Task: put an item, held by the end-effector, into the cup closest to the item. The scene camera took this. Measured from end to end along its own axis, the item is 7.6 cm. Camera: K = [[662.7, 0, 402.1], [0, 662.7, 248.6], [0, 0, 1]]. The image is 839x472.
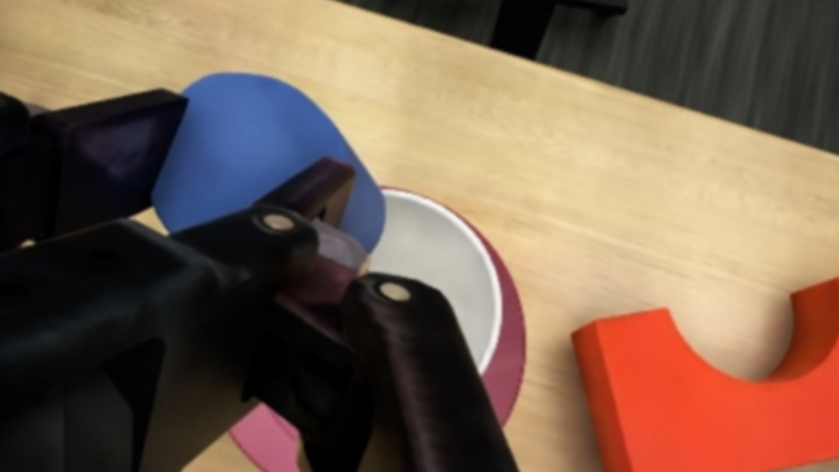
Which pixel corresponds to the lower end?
(322, 214)

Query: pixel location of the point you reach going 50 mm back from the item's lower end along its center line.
(282, 189)

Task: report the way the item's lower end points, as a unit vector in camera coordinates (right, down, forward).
[0.07, 0.06, 1.00]

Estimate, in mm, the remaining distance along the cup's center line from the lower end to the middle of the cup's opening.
Unclear from nearly end-on: roughly 0 to 20 mm. A look from the side would help.

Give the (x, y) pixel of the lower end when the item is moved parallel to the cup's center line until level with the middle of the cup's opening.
(323, 221)

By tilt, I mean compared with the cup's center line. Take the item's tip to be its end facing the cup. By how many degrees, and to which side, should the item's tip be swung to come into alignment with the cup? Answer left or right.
8.2 degrees, left

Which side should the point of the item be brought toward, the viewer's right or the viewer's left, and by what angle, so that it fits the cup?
The viewer's left, 8.2°

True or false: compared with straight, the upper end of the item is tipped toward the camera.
True

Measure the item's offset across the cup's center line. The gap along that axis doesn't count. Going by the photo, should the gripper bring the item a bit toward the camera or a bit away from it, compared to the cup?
A bit toward the camera, 28.9 mm.

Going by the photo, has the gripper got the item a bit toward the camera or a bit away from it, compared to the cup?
A bit away from the camera, 28.9 mm.

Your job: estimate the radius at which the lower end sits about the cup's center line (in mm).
31.2 mm
